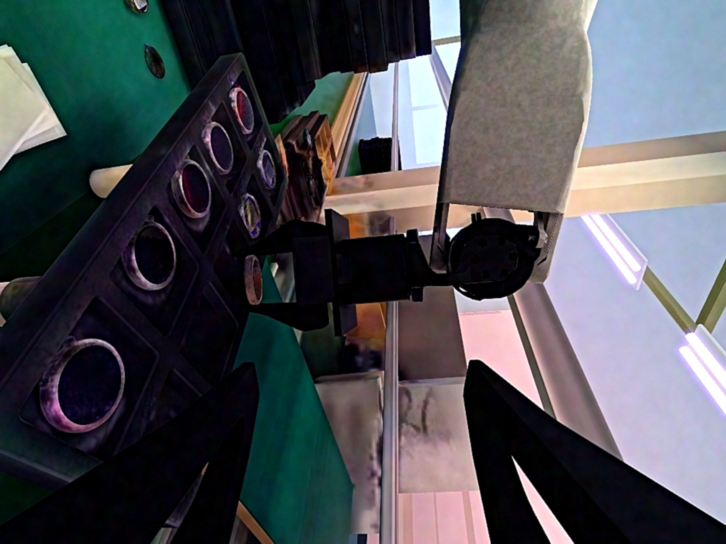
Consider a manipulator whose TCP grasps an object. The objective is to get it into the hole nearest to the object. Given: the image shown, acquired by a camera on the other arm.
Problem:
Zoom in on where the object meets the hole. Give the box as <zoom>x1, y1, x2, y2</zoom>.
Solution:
<zoom>130, 180, 380, 430</zoom>
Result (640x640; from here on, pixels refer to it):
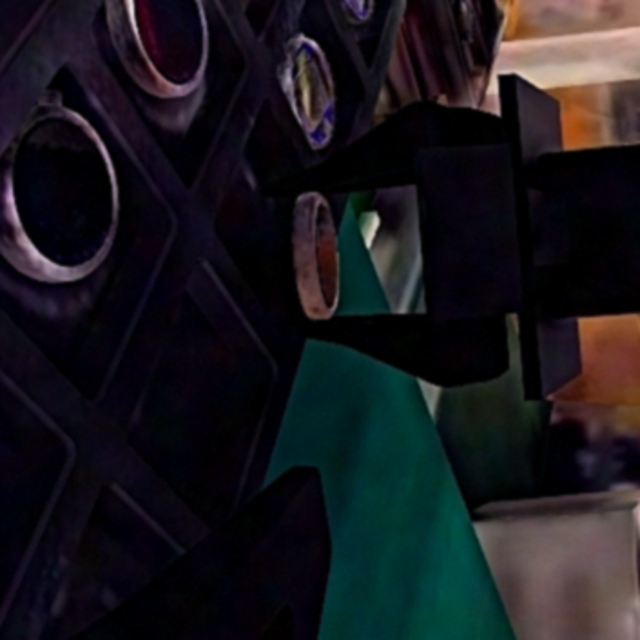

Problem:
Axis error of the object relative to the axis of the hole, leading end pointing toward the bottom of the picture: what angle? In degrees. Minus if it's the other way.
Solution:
-1

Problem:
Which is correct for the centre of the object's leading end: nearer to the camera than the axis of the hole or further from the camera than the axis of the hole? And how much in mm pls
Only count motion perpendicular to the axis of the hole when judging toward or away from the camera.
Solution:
1.9 mm nearer

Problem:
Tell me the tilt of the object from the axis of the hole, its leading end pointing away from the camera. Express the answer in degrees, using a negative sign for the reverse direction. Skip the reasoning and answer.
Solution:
-13

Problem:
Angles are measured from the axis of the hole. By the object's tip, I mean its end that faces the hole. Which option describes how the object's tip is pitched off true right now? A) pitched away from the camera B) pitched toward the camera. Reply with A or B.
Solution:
B
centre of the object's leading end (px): (303, 257)
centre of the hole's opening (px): (277, 218)
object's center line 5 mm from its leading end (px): (318, 255)
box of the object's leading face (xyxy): [288, 194, 317, 319]
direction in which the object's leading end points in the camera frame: [-0.99, 0.08, -0.07]
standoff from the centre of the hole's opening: 9.6 mm
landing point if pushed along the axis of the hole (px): (278, 259)
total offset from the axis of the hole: 14.6 mm
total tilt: 13 degrees
